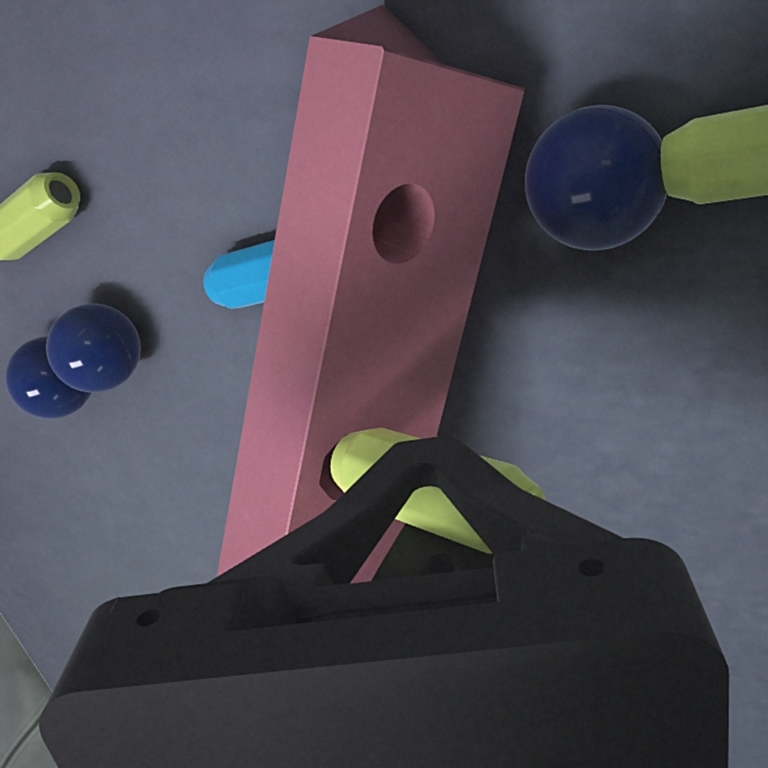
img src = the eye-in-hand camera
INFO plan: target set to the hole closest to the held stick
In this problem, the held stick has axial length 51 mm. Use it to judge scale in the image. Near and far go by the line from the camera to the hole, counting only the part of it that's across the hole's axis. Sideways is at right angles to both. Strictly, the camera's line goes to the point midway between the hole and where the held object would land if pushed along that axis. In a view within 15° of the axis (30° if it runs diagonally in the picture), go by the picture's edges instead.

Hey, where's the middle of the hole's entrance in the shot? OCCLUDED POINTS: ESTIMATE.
(350, 465)

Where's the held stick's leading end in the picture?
(349, 459)

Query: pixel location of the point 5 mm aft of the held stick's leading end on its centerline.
(364, 464)

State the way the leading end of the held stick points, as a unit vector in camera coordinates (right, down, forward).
[-0.75, -0.18, 0.64]

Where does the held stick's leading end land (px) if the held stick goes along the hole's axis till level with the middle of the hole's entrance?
(336, 449)

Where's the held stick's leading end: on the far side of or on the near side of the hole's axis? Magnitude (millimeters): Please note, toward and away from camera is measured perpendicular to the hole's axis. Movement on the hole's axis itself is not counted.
7.8 mm to the near side

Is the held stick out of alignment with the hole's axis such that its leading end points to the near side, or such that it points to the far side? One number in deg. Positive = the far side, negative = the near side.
0

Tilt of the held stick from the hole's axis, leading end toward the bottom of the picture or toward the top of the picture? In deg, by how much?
14 degrees down

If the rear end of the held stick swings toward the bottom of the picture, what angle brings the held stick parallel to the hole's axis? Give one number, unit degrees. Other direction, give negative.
14
